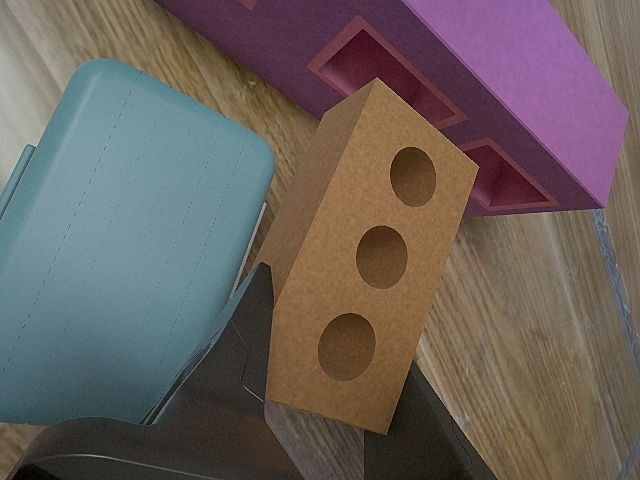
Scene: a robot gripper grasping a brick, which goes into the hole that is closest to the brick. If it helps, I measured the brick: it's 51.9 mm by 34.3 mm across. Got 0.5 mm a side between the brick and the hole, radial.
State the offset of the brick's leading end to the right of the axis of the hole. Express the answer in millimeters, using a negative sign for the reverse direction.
13.0
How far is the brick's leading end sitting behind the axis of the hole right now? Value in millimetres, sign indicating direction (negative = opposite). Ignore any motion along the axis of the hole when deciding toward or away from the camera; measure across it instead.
-13.4
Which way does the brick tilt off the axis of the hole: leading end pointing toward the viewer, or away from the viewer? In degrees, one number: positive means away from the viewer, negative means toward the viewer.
1
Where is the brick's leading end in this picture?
(400, 138)
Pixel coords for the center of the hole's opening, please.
(384, 91)
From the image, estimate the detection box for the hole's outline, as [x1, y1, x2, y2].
[317, 28, 456, 136]
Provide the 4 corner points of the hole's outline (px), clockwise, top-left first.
(317, 70), (362, 28), (456, 114), (400, 136)
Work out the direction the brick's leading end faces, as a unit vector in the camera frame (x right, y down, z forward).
[0.39, -0.90, 0.21]
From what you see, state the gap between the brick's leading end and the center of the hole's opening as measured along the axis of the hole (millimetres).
26.3
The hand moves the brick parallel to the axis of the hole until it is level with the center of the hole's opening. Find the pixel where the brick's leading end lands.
(422, 82)
